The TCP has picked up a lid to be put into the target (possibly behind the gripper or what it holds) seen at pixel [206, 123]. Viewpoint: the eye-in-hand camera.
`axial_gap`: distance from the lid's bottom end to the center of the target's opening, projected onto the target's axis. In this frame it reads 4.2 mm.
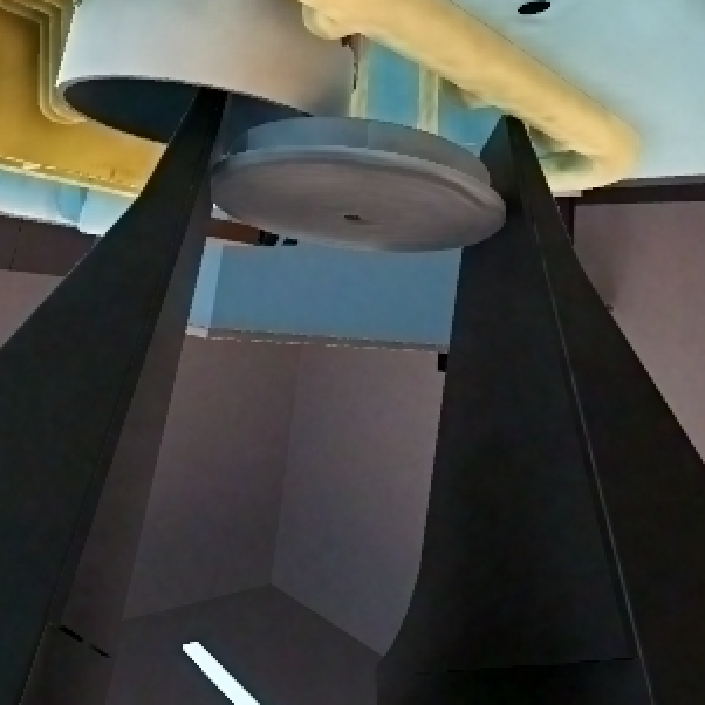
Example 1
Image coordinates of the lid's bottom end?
(358, 172)
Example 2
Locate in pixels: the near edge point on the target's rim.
(192, 80)
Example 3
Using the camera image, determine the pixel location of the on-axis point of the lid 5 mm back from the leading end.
(354, 201)
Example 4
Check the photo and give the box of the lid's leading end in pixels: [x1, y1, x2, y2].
[229, 115, 489, 212]
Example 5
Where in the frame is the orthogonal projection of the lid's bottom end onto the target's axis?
(201, 149)
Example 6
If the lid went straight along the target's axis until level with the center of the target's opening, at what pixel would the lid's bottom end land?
(361, 146)
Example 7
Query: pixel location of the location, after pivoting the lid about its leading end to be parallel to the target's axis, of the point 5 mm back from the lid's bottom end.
(354, 202)
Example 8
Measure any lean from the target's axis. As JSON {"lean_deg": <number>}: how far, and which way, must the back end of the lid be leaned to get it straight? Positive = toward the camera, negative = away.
{"lean_deg": -9}
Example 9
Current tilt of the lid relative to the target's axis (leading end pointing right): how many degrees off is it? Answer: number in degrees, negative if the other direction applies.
1
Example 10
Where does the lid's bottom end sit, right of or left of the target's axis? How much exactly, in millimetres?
Right, 24.9 mm
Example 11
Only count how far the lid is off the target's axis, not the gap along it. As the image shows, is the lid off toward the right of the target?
Yes
